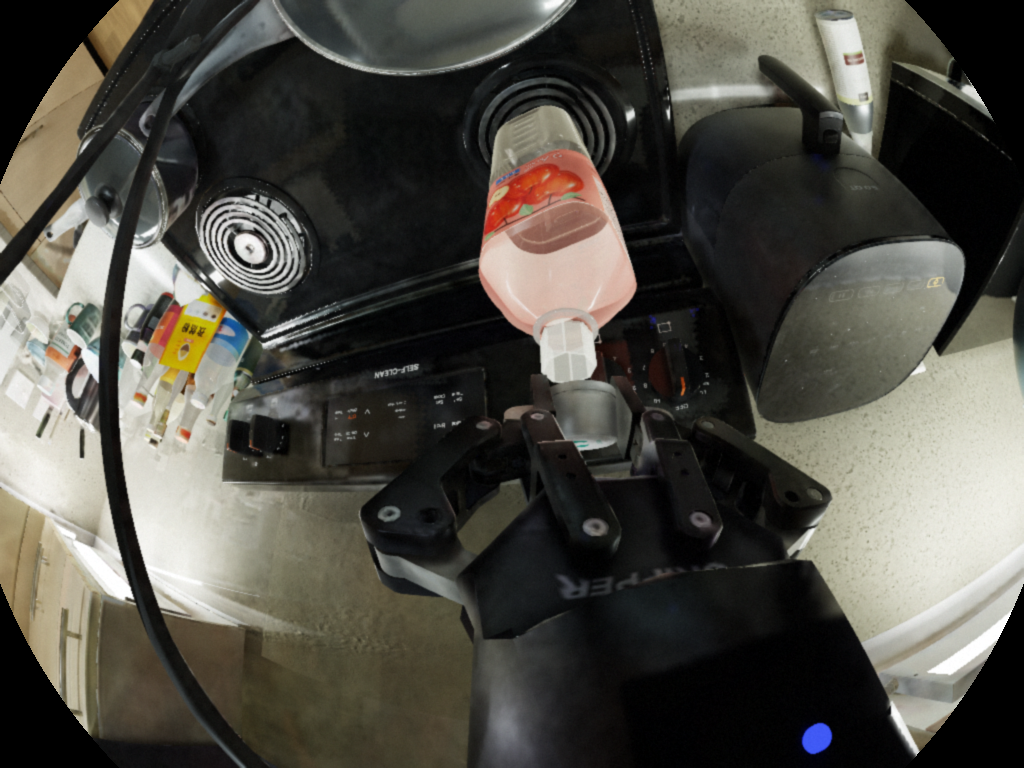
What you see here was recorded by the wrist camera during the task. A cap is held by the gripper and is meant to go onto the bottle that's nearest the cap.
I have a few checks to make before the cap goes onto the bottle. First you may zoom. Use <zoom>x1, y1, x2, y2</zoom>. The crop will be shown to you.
<zoom>520, 330, 660, 470</zoom>
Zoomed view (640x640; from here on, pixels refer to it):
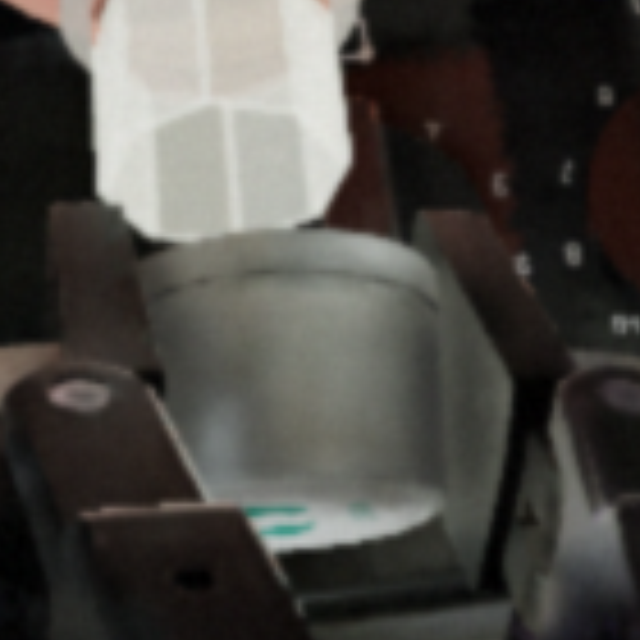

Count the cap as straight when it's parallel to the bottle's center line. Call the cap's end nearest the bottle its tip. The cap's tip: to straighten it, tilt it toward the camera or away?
Away, by 11°.

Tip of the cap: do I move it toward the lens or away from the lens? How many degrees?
Away from the lens, 11°

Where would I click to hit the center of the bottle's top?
(222, 177)

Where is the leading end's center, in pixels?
(275, 286)

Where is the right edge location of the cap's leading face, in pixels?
(437, 275)

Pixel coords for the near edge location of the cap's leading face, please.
(270, 223)

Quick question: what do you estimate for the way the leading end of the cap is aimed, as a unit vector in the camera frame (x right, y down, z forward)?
[0.01, -0.93, 0.38]

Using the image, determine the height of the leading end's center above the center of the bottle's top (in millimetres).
13.8 mm

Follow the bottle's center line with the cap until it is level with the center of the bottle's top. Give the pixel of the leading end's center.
(263, 171)
